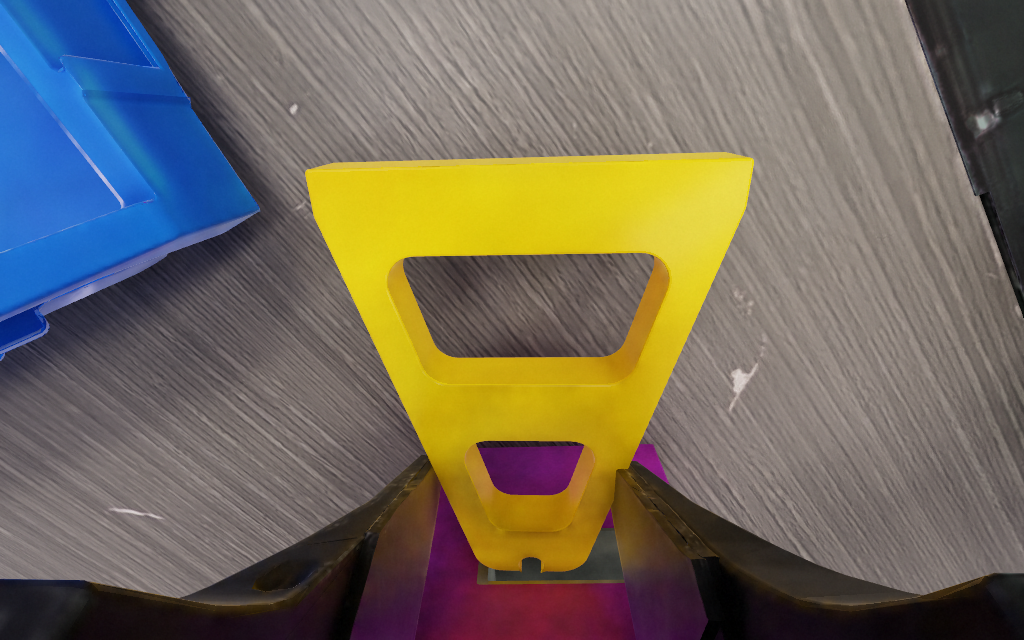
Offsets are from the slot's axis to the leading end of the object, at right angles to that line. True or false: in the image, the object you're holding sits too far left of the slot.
True
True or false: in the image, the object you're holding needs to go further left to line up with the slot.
False
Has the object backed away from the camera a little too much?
No
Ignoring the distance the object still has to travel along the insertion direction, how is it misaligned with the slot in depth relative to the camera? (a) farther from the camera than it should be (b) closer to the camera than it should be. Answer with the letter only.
b
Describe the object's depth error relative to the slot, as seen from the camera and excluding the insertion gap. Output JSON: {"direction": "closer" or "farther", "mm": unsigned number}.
{"direction": "closer", "mm": 1.1}
